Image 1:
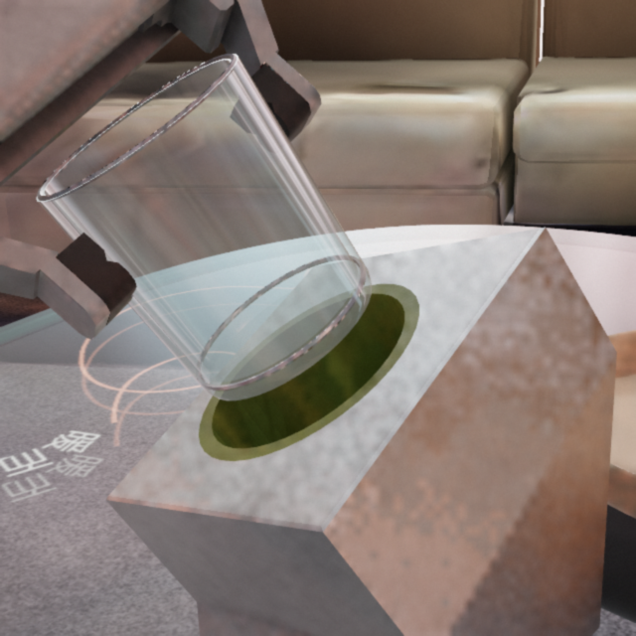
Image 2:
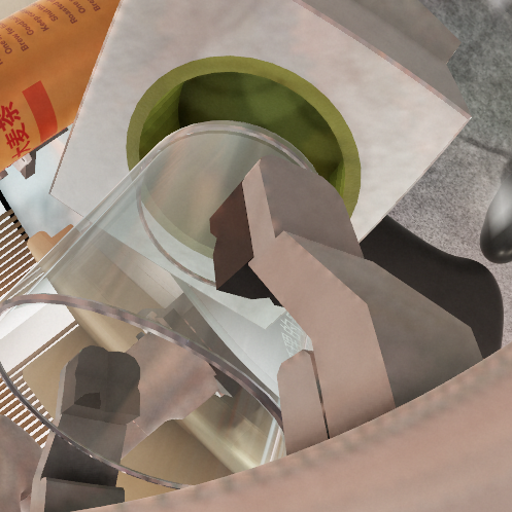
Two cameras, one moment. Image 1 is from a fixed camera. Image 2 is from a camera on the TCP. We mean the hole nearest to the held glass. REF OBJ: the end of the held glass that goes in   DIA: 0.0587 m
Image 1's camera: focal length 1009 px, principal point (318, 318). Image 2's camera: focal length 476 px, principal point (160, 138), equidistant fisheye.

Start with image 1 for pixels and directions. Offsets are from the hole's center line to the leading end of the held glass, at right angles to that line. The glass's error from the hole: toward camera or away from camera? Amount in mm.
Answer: Away from camera, 5.4 mm.

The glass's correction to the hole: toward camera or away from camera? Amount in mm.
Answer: Toward camera, 5.4 mm.

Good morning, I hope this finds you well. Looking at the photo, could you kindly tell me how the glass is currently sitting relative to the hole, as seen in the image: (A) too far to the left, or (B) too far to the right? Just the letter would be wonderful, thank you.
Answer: B

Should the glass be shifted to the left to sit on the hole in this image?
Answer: Yes

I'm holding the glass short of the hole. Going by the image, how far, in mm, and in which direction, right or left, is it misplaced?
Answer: 1.7 mm, right
